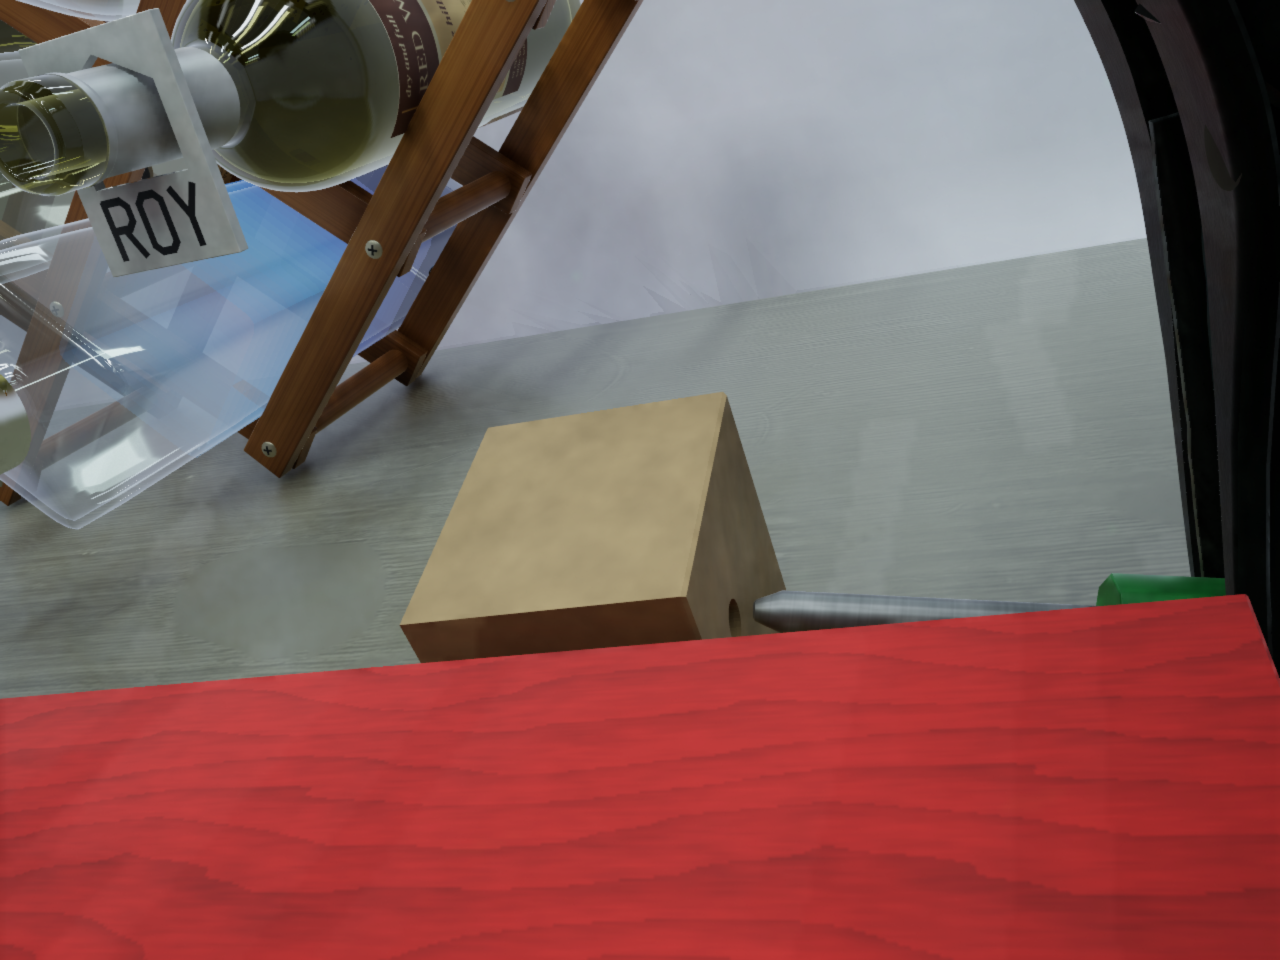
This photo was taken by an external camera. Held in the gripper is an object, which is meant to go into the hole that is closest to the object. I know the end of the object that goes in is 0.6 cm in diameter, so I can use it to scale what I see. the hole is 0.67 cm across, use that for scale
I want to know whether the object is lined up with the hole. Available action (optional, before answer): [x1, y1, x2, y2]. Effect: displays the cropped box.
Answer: [720, 470, 980, 730]
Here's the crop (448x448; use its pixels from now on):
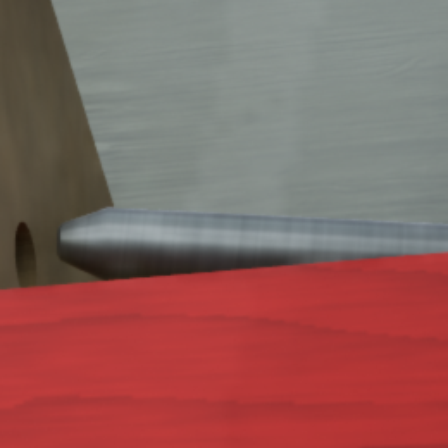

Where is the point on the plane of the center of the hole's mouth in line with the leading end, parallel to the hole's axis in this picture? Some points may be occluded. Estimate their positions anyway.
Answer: (28, 244)

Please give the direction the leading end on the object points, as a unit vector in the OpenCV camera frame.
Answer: [-0.99, -0.04, 0.11]

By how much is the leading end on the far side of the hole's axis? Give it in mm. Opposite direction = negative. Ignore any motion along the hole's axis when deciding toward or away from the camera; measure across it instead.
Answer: 1.4

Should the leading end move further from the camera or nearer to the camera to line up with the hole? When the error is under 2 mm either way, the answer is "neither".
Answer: neither

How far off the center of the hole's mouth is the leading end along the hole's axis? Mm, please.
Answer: 2.4 mm

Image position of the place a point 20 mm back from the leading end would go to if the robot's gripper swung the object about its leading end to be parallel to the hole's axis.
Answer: (303, 218)

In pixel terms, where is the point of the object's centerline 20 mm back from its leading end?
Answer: (305, 254)

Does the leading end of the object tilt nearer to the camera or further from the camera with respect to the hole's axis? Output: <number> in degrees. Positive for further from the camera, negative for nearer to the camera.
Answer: -13

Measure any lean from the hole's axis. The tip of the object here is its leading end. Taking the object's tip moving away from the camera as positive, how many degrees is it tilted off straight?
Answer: -13°

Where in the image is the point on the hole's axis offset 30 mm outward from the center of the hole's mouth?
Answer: (402, 227)

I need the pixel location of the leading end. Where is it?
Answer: (57, 241)

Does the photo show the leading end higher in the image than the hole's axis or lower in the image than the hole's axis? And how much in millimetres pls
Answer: higher, 1.4 mm

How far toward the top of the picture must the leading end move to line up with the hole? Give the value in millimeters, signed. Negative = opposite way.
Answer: -1.4

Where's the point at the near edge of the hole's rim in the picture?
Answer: (15, 263)

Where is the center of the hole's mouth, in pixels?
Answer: (26, 262)
